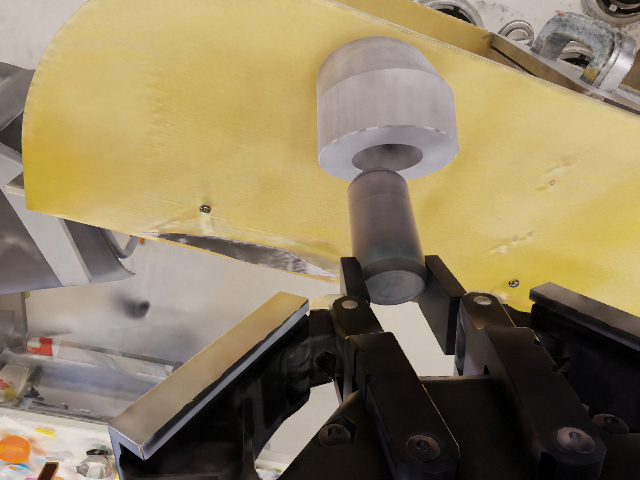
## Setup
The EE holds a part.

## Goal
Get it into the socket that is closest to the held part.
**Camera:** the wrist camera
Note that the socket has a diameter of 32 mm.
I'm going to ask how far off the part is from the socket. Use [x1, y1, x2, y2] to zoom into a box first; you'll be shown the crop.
[240, 50, 520, 330]
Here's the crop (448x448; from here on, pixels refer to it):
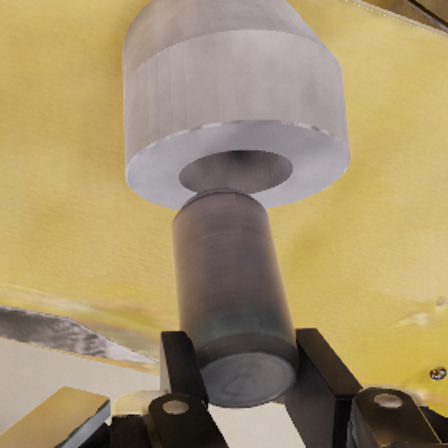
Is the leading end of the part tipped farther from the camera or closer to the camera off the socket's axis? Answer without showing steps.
farther
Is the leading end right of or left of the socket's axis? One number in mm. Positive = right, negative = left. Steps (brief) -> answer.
Leading end at [218, 220], socket at [235, 174]
Gap along the axis ≈ 13.0 mm
Pushed straight in, it lands at [215, 177]
Its miss has a component of 19.7 px left
Scale that way ≈ 3.57 px/mm
Offset = 19.7 / 3.57 = 5.5 mm
Answer: -5.5
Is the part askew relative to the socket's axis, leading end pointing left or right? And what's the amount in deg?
5° left
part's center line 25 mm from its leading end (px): [228, 287]
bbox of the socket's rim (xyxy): [179, 149, 293, 196]
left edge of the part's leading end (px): [174, 226]
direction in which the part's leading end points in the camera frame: [-0.03, -0.76, 0.65]
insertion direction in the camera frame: [-0.02, -0.97, 0.23]
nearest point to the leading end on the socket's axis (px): [237, 218]
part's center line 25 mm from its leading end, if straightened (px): [222, 307]
